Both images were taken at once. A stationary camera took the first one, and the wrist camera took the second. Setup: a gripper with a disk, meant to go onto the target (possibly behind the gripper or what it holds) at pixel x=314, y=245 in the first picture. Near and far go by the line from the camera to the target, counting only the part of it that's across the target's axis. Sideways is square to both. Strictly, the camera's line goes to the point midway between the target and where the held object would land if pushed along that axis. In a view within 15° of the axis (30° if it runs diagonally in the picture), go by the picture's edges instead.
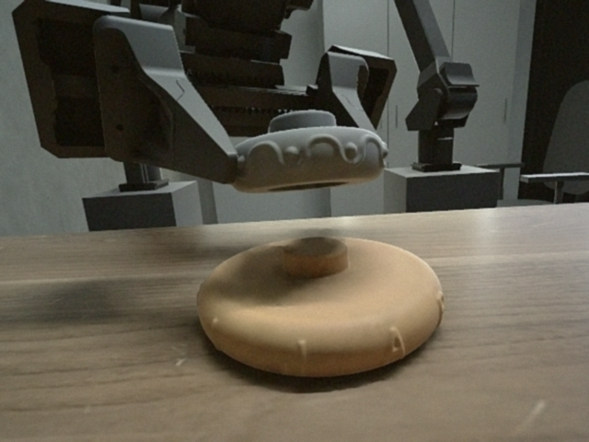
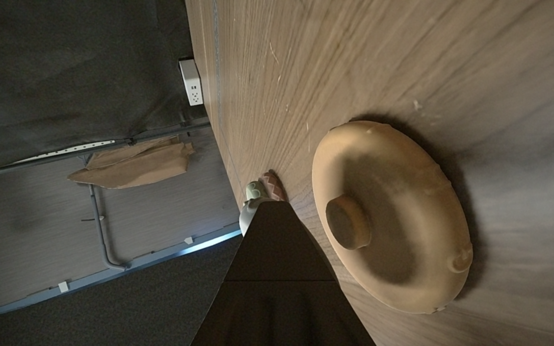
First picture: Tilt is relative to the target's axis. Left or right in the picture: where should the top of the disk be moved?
Right
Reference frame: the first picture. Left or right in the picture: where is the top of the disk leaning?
Left
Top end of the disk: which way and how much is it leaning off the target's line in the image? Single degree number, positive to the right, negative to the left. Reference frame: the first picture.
-2°
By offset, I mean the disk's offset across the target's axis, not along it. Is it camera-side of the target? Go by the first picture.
No.
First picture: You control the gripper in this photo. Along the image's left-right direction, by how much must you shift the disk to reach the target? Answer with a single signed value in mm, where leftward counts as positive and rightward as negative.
-1.4 mm
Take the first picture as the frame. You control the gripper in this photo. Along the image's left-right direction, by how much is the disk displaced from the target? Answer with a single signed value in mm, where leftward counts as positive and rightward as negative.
+1.4 mm
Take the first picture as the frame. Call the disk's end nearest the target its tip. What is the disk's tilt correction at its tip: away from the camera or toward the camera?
The tip needs 12° away from the camera.
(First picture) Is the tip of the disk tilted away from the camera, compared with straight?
No
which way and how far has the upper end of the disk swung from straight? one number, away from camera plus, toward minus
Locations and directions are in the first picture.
+12°
